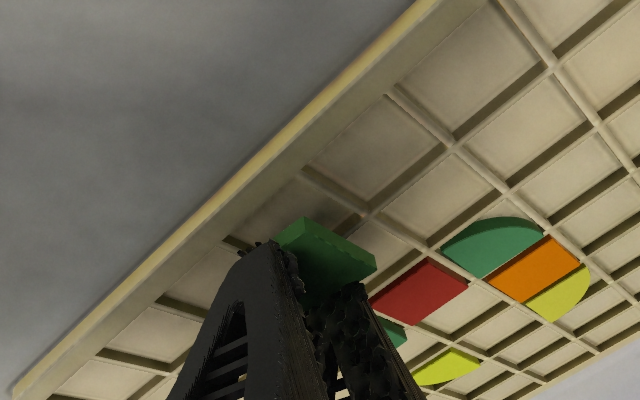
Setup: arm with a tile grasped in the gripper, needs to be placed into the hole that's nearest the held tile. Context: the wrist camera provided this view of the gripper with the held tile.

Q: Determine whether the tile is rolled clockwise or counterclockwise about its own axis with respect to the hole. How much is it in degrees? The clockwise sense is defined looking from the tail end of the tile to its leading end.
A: Counterclockwise, 1.5°
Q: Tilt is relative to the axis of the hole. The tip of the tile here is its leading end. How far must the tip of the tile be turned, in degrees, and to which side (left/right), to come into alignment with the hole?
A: 7.9 degrees, left
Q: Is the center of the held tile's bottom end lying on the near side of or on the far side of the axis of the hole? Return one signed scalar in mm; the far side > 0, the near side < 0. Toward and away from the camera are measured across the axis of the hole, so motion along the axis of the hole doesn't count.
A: 0
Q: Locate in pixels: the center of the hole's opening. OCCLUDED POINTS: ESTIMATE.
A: (294, 228)
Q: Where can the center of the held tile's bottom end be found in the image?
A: (304, 261)
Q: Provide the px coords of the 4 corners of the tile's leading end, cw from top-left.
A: (231, 267), (303, 214), (375, 255), (305, 299)
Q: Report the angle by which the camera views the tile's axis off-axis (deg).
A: 54.4°
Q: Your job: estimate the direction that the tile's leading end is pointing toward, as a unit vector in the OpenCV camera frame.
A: [-0.11, -0.74, 0.67]
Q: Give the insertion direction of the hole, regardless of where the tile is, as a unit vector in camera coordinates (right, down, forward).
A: [-0.24, -0.69, 0.69]
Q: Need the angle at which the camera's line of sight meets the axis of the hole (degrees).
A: 48.7°
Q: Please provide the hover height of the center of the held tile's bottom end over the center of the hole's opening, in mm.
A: 12 mm
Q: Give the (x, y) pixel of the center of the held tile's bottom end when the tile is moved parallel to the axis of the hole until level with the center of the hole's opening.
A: (294, 228)
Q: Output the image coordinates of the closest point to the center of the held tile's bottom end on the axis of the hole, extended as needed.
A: (303, 261)
